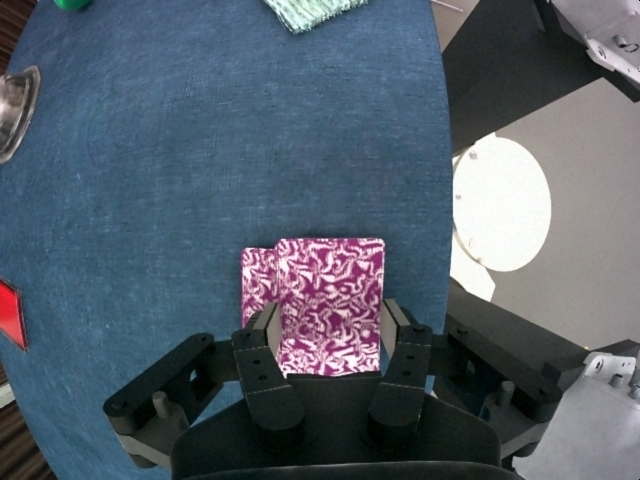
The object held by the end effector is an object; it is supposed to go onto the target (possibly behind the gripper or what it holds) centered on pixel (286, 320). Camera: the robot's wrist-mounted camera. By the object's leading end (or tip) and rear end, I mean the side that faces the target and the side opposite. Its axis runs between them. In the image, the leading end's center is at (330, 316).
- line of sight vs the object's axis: 24°
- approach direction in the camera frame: [0.01, -0.06, 1.00]
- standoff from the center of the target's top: 13 mm
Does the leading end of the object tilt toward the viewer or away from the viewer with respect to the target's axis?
toward
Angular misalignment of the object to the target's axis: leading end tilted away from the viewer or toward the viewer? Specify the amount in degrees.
5° toward
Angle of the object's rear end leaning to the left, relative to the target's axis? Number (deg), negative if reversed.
-1
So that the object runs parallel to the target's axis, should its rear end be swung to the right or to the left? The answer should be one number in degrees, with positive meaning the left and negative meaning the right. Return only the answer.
1
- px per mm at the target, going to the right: 1.6
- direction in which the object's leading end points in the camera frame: [0.00, -0.14, 0.99]
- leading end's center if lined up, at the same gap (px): (283, 327)
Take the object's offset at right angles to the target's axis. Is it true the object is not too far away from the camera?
Yes
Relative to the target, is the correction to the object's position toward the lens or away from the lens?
Away from the lens
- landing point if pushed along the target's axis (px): (329, 309)
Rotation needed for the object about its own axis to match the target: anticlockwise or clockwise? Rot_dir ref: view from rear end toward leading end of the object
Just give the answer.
clockwise
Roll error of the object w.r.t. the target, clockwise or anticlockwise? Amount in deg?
4° anticlockwise
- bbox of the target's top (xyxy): [242, 247, 338, 382]
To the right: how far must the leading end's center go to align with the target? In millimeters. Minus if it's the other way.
-26
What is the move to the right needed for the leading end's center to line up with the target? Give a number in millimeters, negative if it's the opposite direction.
-26
